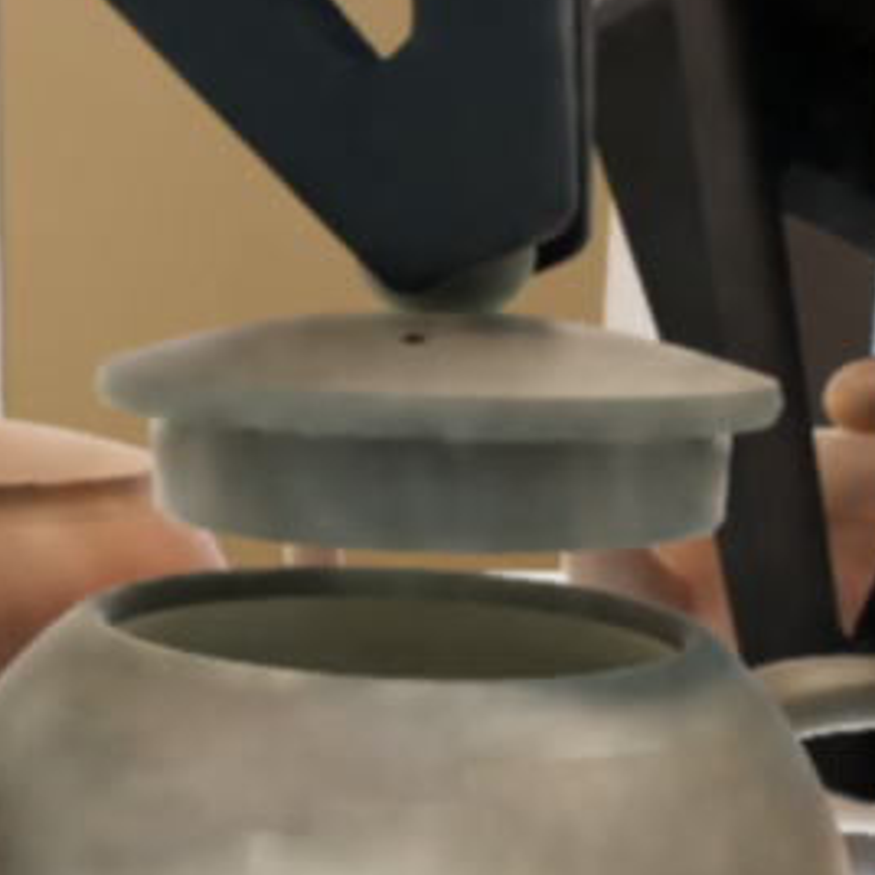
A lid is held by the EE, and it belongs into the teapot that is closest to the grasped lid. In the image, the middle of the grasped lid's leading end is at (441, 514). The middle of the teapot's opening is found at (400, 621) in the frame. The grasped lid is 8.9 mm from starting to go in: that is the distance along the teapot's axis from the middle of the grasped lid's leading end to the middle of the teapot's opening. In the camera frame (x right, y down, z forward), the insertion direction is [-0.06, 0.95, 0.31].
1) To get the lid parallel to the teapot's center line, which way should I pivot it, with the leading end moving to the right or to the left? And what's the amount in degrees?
1° left
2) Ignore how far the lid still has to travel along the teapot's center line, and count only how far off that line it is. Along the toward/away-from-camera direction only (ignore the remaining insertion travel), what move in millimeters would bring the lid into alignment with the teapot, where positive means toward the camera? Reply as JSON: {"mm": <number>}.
{"mm": -2.8}
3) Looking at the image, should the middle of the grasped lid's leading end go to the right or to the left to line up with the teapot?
Left
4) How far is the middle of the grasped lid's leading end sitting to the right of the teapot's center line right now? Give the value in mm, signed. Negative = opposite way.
+3.0
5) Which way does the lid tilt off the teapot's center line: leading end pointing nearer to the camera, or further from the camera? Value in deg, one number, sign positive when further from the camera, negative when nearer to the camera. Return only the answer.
-1
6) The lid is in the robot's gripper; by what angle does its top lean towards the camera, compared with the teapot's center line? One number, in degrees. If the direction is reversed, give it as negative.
-1
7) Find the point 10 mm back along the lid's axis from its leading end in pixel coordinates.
(443, 381)
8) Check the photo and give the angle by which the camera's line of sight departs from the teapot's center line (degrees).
80
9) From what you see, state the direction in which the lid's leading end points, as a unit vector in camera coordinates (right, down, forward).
[-0.03, 0.95, 0.30]
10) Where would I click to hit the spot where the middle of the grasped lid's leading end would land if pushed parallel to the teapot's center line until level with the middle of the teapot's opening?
(437, 629)
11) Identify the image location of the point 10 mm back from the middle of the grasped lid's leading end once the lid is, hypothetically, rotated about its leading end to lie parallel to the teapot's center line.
(446, 381)
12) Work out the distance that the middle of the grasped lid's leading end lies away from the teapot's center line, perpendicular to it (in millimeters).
4.0
